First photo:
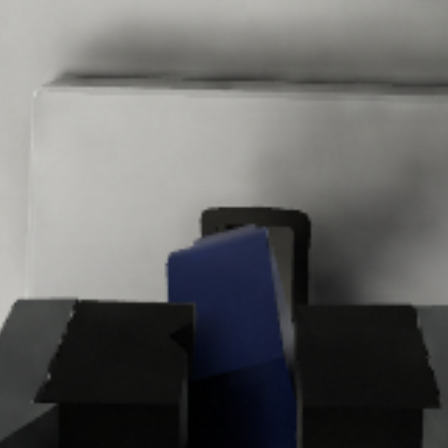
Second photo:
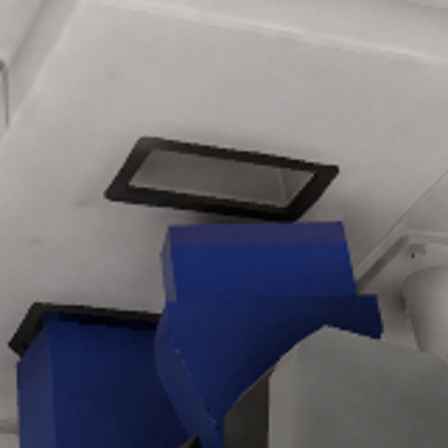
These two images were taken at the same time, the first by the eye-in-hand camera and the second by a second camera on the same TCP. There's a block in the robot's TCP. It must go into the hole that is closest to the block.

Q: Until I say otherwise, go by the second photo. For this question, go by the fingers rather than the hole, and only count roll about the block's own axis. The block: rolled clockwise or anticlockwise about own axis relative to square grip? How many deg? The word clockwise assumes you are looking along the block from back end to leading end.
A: 16 degrees anticlockwise

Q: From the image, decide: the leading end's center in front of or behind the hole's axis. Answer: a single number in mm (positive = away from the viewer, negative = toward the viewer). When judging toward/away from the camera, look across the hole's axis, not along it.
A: 1.0

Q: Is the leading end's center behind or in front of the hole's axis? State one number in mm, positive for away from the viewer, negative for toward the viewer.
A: 1.0

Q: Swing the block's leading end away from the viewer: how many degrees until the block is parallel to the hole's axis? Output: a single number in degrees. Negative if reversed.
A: 3

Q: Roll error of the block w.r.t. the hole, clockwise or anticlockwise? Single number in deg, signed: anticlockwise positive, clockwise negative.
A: 16

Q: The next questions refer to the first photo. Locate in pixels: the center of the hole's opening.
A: (252, 320)

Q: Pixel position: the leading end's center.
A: (247, 321)

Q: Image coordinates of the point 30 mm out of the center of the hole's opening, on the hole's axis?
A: (227, 444)

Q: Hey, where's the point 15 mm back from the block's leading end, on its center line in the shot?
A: (245, 376)

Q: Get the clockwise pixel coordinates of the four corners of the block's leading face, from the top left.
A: (193, 239), (255, 223), (302, 403), (239, 420)

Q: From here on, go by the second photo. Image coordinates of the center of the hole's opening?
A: (223, 182)

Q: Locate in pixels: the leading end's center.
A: (250, 238)

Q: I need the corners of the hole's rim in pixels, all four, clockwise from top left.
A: (153, 148), (323, 173), (288, 214), (122, 192)

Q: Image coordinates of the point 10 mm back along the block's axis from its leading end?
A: (264, 328)

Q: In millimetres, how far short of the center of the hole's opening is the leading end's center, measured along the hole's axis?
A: 6.7 mm

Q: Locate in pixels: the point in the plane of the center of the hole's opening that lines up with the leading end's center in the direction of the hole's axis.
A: (241, 184)

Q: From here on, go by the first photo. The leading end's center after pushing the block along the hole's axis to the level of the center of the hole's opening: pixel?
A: (252, 300)

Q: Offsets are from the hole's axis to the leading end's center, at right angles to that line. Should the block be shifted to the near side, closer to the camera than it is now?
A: No

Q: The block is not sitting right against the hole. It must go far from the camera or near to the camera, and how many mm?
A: Far from the camera, by 2.0 mm.
